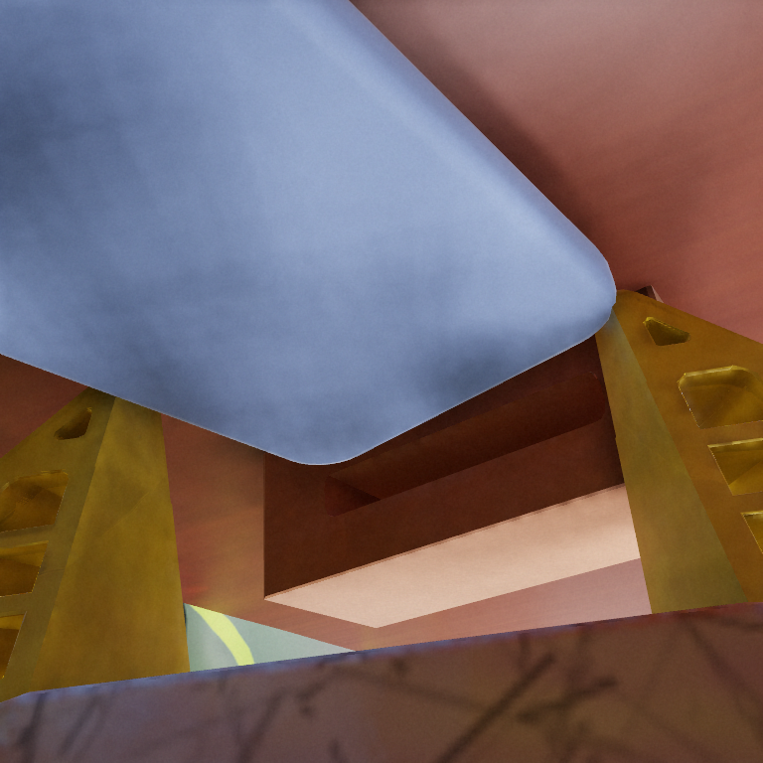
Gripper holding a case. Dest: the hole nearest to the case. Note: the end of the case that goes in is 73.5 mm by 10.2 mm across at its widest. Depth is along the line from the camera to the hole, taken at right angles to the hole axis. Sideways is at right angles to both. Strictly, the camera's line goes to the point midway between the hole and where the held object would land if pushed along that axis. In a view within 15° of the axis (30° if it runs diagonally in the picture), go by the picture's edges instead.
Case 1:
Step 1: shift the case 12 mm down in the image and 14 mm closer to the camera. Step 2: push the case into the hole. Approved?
No. That move goes the wrong way. Tilt the case's back end 4° up in the image and 3° closer to the camera, pivoting on its leading end. Move the case 12 mm down in the image and 14 mm farther from the camera. Then slide it straight in.
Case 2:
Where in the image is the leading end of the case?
[458, 385]
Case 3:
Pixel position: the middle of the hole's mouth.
[449, 450]
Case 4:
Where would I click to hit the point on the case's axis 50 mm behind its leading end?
[259, 270]
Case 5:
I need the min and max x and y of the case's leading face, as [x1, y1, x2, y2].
[340, 287, 611, 467]
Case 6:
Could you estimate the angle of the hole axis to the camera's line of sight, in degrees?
37°
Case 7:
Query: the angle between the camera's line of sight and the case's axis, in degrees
42°
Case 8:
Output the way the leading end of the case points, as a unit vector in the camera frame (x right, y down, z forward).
[0.65, 0.34, 0.68]
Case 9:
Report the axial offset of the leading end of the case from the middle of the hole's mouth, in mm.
28 mm
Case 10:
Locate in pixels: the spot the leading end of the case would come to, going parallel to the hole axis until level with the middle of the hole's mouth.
[524, 434]
